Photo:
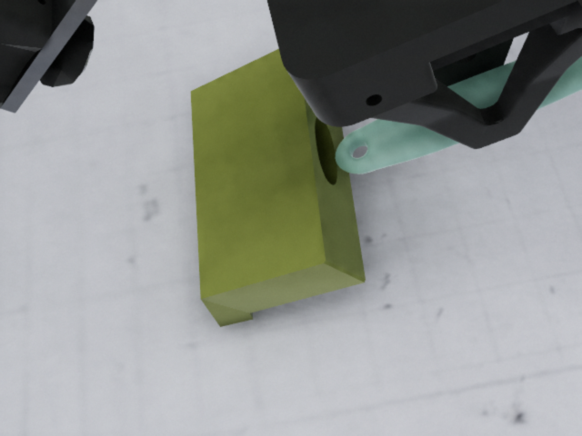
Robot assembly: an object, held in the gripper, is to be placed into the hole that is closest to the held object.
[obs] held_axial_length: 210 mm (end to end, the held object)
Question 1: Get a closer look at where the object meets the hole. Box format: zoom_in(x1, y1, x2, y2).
zoom_in(270, 70, 450, 250)
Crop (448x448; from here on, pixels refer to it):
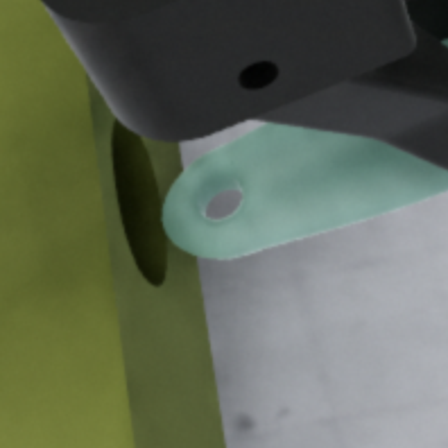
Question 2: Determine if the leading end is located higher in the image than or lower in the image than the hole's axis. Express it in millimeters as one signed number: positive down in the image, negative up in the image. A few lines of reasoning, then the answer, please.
Leading end at (164, 228), hole at (139, 200)
Gap along the axis ≈ 0.1 mm
Pushed straight in, it lands at (163, 228)
Its miss has a component of 35.0 px down in the image
Scale that way ≈ 8.09 px/mm
Offset = 35.0 / 8.09 = 4.3 mm
Answer: +4.3
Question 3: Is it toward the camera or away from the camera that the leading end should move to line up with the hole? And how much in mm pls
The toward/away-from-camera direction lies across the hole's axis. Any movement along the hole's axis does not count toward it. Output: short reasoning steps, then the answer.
Leading end at (164, 228), hole at (139, 200)
Gap along the axis ≈ 0.1 mm
Pushed straight in, it lands at (163, 228)
Its miss has a component of 12.5 px away from the camera
Scale that way ≈ 2.97 px/mm
Offset = 12.5 / 2.97 = 4.2 mm
Answer: Toward, 4.2 mm
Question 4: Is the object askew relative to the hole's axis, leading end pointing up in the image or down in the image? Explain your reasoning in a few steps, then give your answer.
Leading end at (164, 228)
20 mm back along its center line: (315, 167)
If it were straight, that would be at (311, 173)
The difference has a component of 4.4 px up in the image
At about 8.3 px/mm, that's 4.4 / 8.3 = 0.5 mm
Its tail end leans asin(0.5 / 20) = 1° that way, so its leading end points down in the image
Answer: Down
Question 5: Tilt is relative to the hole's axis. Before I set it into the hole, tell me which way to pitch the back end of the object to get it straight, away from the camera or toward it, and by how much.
Toward the camera by 12°
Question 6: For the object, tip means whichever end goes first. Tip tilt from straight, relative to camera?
12° toward the camera.
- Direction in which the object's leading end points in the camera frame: [-0.90, 0.35, 0.26]
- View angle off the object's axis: 80°
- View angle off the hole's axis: 68°
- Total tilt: 12°
